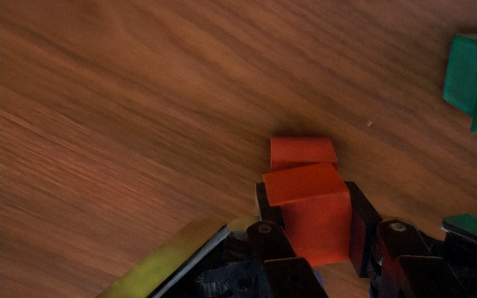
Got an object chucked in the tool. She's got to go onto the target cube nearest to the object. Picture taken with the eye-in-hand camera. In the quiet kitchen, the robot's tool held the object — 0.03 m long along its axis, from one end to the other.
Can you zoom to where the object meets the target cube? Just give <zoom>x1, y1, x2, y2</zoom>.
<zoom>230, 120, 360, 250</zoom>
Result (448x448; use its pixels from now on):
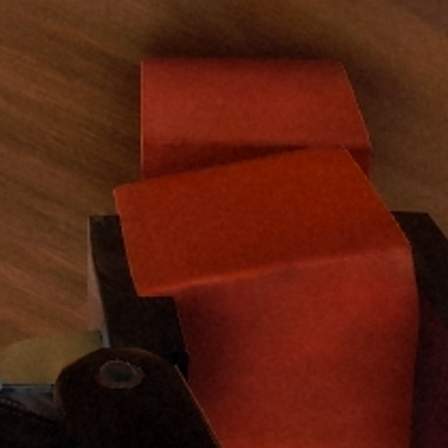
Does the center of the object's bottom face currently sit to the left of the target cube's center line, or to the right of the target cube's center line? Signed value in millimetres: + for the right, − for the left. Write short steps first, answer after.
Leading end at [242, 265], target cube at [251, 247]
Gap along the axis ≈ 2.8 mm
Pushed straight on, it lands at [241, 254]
Its miss has a component of 11.1 px to the left
Scale that way ≈ 7.83 px/mm
Offset = 11.1 / 7.83 = 1.4 mm
Final answer: -1.4
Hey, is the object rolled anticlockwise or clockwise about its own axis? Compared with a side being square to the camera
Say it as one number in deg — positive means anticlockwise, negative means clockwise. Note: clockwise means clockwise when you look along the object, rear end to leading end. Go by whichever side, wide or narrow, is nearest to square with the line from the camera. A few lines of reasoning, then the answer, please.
Across its leading end, its midline runs from [130, 286] to [356, 244]
Square to the camera, that would run from [136, 305] to [351, 223]
So it's rolled about 11° clockwise
Final answer: -11
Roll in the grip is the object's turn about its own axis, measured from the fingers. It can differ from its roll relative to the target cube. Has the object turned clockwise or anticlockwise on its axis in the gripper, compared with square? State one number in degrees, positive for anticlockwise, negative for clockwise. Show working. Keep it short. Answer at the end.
Across its leading end, its midline runs from [130, 286] to [356, 244]
Square in the fingers, that would run from [128, 266] to [356, 264]
So it's rolled about 11° anticlockwise
Final answer: 11
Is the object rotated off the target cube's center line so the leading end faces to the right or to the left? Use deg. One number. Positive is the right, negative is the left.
-7
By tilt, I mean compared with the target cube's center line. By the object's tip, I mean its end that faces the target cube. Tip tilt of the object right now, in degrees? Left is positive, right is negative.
+7°
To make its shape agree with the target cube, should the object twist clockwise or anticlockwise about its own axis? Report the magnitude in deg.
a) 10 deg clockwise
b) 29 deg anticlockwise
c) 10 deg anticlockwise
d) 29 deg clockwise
a
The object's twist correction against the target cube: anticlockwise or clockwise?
The twist correction is clockwise.
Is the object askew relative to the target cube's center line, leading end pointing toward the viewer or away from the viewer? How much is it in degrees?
Away, 3 deg
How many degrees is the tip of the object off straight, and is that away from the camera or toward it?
3°, away from the camera
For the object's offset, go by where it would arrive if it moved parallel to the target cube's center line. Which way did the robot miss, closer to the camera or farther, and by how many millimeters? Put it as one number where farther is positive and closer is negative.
+0.8 mm
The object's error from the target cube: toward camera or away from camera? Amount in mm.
Away from camera, 0.8 mm.
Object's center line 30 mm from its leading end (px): [290, 384]
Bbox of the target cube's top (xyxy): [138, 141, 374, 349]
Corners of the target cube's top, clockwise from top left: [140, 141], [374, 143], [358, 349], [138, 344]
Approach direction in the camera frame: [0.08, -0.38, 0.92]
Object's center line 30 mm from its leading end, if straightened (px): [260, 402]
